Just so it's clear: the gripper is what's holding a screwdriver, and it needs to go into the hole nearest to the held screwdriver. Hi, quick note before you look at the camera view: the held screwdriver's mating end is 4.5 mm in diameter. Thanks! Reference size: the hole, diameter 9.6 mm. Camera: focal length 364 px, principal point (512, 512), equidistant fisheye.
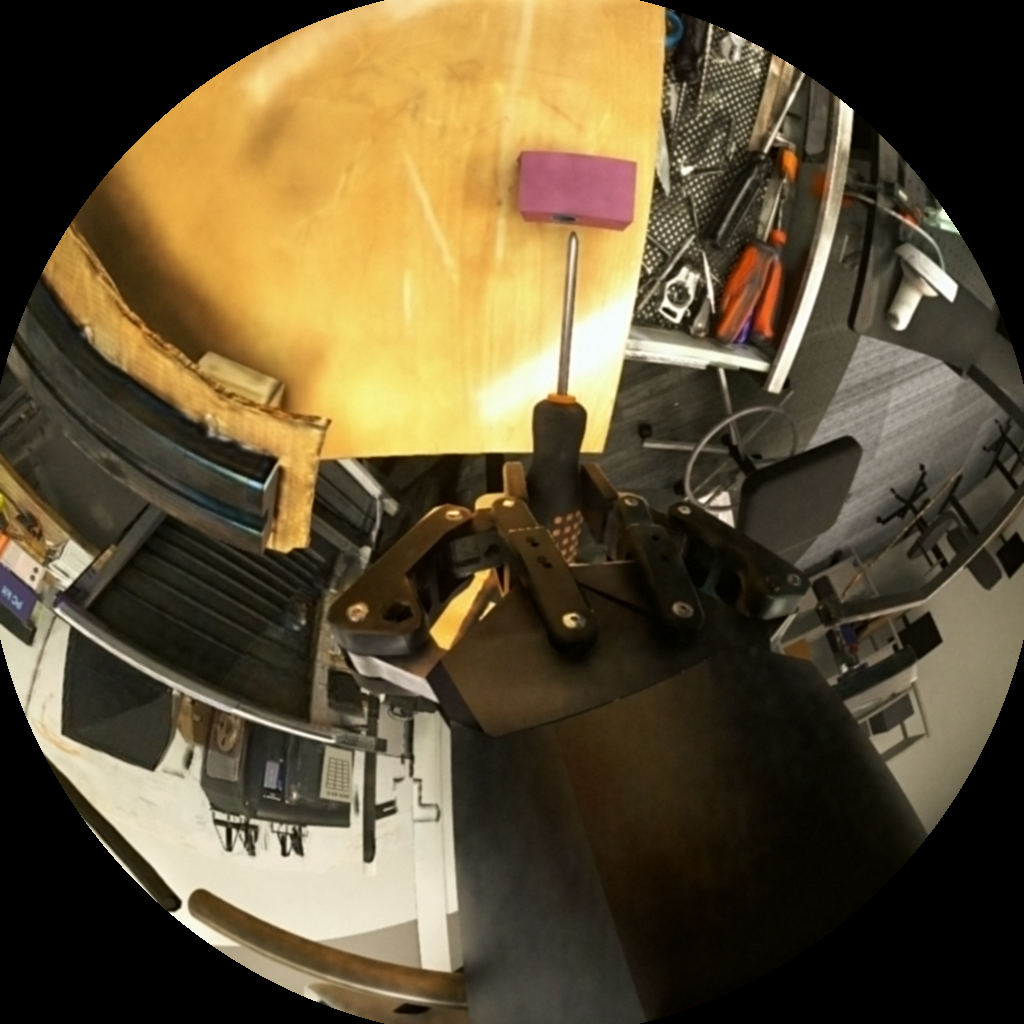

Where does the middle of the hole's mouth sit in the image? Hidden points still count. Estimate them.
(564, 218)
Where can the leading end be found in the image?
(573, 231)
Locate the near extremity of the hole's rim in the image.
(564, 216)
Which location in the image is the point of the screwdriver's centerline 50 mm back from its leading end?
(565, 348)
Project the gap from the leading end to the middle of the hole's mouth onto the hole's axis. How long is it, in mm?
6.2 mm
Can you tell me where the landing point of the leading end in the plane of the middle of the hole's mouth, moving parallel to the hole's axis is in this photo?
(574, 218)
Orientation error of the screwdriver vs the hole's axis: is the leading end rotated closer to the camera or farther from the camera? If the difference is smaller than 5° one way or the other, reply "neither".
farther
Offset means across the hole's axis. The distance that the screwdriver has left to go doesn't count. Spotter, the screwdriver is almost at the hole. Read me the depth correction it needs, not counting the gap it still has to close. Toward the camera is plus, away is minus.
-3.3 mm
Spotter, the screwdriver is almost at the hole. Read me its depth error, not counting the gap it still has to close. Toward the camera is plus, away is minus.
+3.3 mm
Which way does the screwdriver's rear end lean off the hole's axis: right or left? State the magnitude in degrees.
0°
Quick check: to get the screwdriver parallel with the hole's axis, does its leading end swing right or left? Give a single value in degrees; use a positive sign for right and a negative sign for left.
0
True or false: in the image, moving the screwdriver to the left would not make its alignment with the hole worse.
True
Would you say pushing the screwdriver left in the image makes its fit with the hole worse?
No
